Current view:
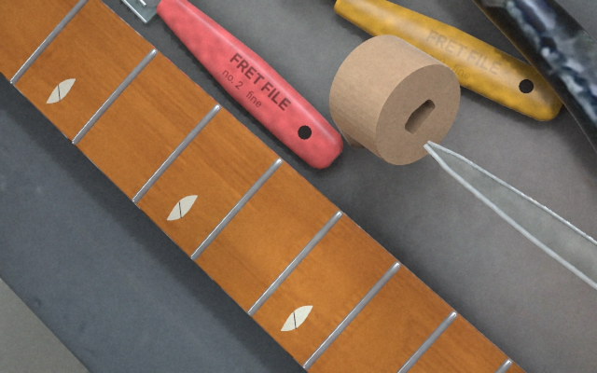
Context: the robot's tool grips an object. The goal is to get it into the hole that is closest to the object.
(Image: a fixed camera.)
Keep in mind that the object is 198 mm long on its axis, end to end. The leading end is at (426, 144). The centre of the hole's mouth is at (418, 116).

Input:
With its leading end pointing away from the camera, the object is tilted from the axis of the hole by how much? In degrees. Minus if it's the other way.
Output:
-5

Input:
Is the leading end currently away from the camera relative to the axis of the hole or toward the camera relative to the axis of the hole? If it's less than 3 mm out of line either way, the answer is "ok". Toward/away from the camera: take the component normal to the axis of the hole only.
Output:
ok

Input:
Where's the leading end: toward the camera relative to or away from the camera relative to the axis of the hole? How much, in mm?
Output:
toward, 0.5 mm

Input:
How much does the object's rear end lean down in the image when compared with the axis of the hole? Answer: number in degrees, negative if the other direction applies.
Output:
1

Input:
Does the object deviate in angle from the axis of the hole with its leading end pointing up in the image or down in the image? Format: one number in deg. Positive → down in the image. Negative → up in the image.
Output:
-1

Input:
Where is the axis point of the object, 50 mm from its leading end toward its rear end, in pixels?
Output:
(558, 237)

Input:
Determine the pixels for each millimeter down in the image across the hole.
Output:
3.3

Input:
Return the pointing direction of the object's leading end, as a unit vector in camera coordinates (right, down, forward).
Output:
[-0.61, -0.52, 0.59]

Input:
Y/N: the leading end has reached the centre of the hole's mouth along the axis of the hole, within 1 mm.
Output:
no

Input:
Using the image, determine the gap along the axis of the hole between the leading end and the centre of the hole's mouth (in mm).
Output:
8.7 mm

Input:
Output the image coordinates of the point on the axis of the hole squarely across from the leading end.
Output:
(438, 128)

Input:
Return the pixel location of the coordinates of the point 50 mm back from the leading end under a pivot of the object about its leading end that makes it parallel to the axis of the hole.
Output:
(554, 231)

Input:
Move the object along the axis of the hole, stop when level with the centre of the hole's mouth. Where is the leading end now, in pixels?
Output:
(407, 131)
